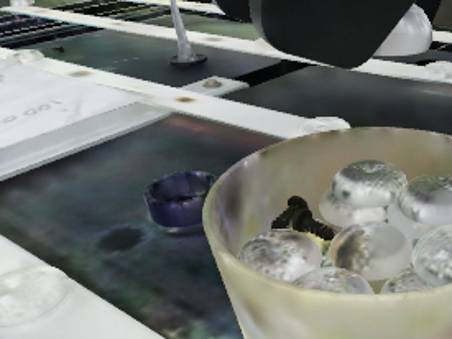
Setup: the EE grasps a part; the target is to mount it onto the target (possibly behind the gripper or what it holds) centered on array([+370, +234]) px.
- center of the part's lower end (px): [365, 40]
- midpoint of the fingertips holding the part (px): [289, 42]
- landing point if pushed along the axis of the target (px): [367, 258]
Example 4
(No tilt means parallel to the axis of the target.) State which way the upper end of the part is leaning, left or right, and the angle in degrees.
Right, 5 degrees
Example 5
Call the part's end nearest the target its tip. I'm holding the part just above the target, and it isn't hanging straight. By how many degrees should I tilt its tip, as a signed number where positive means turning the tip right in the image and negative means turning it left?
5°
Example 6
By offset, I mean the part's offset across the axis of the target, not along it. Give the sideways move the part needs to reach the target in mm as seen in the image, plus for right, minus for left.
+0.6 mm
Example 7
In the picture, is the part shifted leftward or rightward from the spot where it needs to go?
It's shifted leftward.
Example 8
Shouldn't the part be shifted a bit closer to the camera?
No
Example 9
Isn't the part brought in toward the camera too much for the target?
Yes
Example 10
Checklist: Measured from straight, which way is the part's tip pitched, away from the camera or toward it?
The tip is pitched 2° toward the camera.
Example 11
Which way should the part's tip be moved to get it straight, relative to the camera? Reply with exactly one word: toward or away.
away
